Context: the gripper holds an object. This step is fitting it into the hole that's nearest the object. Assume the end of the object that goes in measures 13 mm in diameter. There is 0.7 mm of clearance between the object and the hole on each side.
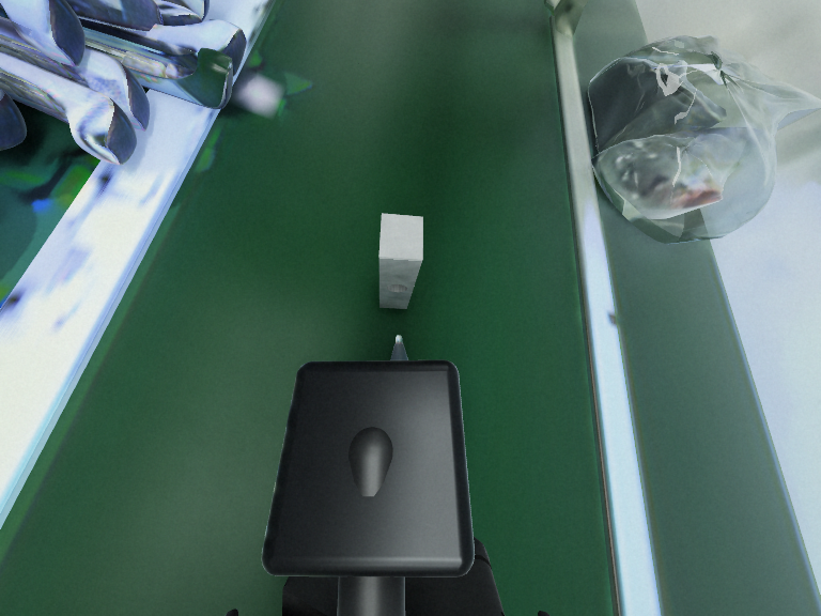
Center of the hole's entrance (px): [397, 288]
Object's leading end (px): [398, 335]
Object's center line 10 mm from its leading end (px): [399, 350]
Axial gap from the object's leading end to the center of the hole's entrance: 33.2 mm
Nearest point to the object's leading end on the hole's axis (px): [395, 335]
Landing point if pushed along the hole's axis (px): [400, 288]
